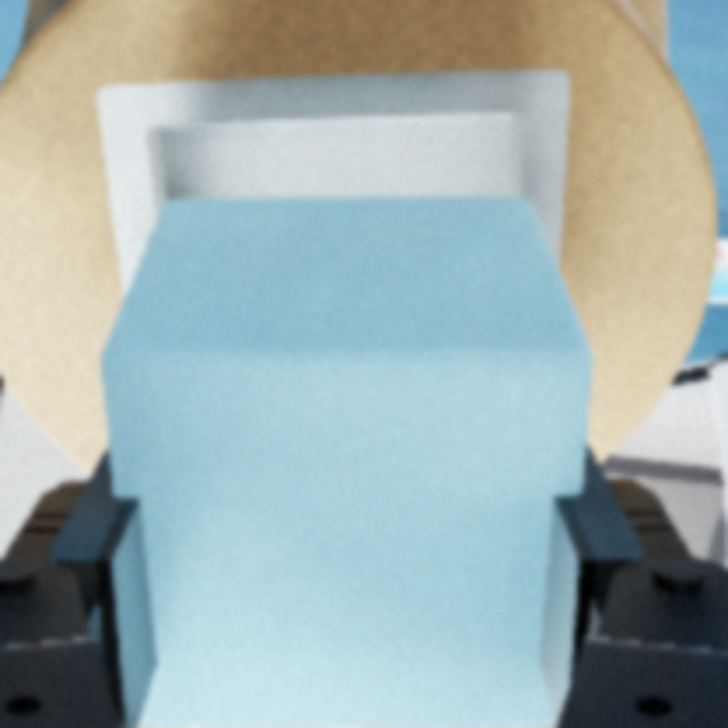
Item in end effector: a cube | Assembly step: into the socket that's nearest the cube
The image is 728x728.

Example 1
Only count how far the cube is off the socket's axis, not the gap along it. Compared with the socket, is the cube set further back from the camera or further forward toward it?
Further back
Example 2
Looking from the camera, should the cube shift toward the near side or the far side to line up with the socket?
Near side
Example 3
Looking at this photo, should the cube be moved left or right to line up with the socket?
It should be moved left.
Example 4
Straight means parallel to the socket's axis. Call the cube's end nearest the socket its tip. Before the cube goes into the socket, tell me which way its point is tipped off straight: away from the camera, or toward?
Away
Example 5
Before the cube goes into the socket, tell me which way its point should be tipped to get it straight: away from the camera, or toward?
Toward
